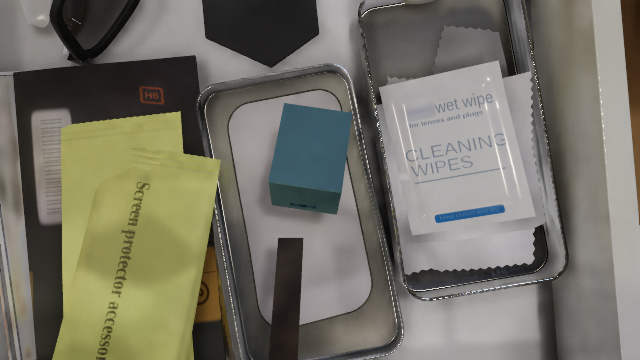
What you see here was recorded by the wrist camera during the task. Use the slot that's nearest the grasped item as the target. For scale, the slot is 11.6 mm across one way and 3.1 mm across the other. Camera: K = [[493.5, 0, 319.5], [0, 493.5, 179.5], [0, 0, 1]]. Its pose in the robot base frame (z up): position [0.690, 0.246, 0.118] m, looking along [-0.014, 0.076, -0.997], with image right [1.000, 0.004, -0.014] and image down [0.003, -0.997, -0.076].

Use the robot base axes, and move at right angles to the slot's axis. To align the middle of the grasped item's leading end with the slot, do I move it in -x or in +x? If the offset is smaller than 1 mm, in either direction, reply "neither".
+x
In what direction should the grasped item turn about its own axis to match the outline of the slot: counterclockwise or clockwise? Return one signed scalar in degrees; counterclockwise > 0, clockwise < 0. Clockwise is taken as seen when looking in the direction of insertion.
2.7
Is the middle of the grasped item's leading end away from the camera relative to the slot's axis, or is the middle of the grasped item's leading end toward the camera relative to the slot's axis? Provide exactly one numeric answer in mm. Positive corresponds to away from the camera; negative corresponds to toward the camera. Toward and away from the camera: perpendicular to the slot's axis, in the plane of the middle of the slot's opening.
-5.7
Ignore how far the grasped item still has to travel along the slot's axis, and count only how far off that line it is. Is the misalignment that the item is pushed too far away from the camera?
No
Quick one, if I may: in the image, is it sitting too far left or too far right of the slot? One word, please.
left
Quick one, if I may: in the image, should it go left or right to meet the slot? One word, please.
right
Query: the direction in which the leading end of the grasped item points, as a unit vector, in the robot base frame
[0.02, 0.94, -0.33]
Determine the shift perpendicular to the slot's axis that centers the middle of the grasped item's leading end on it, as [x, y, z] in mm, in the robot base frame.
[2.4, -2.3, -5.5]
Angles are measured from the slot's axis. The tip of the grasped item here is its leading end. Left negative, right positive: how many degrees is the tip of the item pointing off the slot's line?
-6.4°
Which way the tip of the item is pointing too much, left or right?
It points too much to the left.
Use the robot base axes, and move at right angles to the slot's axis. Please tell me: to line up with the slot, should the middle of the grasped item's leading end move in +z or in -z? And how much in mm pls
-z, 5.5 mm
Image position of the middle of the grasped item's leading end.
[290, 237]
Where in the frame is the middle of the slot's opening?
[303, 205]
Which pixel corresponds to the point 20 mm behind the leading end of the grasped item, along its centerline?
[288, 286]
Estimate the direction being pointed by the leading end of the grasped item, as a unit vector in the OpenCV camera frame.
[0.03, -0.91, 0.40]
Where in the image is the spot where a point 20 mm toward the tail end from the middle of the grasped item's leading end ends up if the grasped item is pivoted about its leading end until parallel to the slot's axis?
[282, 285]
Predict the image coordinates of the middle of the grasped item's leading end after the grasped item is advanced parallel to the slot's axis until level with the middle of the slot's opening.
[297, 200]
